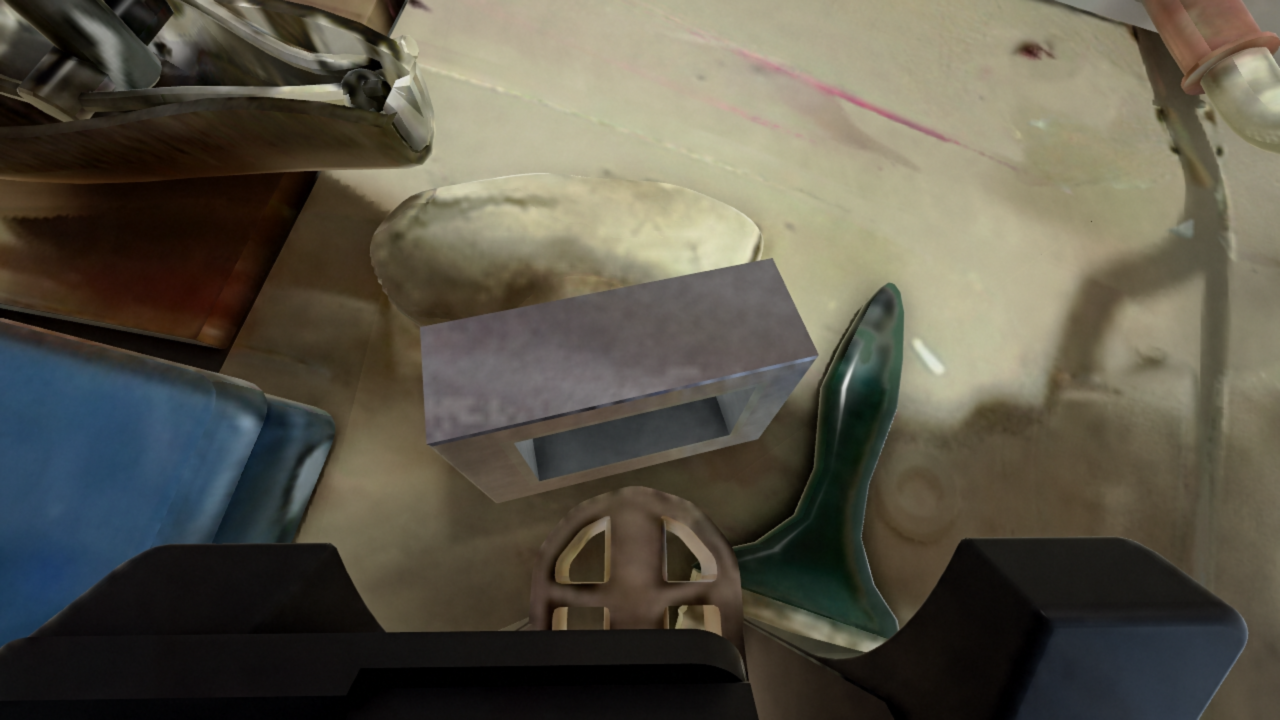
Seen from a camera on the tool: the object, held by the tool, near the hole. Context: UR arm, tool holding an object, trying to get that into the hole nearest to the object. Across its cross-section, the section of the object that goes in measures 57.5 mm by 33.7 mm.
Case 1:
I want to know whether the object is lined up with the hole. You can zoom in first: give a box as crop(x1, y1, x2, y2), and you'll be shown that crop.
crop(440, 280, 880, 720)
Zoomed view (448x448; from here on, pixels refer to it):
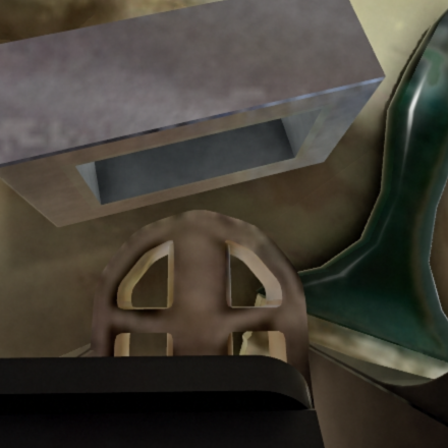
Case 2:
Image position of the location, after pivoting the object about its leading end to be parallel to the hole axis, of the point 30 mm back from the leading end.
[223, 317]
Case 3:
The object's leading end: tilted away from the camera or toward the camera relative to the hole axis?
toward
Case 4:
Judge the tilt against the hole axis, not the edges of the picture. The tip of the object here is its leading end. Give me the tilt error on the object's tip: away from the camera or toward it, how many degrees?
Toward the camera, 3°
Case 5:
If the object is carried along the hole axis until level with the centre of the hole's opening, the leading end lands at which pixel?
[193, 196]
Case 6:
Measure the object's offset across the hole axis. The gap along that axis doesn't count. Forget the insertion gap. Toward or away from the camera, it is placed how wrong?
Too far away from the camera
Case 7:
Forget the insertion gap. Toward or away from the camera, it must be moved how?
Toward the camera
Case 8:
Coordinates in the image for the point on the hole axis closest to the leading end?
[208, 187]
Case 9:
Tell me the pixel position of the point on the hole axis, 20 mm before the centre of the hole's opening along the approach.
[220, 235]
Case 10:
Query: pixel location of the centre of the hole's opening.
[201, 161]
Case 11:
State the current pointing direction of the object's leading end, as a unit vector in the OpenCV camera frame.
[-0.01, -0.91, 0.41]
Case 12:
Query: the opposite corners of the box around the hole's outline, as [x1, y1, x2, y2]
[75, 108, 322, 205]
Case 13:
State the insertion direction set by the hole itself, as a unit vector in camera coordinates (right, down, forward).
[-0.25, -0.86, 0.45]
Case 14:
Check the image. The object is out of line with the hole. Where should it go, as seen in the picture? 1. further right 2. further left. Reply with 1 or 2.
1
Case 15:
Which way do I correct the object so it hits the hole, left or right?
right
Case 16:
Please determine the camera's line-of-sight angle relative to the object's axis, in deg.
81°
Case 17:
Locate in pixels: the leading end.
[198, 218]
